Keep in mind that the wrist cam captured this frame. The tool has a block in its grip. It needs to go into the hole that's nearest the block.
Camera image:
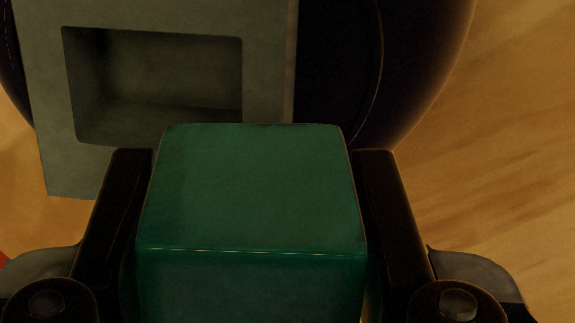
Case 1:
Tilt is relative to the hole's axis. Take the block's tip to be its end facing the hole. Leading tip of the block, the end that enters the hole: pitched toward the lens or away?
Away
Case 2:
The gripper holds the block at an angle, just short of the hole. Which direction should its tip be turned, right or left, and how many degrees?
Right, 6 degrees
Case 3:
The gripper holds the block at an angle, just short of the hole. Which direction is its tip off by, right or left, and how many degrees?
Left, 6 degrees
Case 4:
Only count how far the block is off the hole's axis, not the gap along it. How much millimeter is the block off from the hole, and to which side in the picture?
24 mm to the right
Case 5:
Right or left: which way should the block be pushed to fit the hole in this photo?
It should be pushed to the left.
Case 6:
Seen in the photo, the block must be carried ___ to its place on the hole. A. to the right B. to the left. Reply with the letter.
B
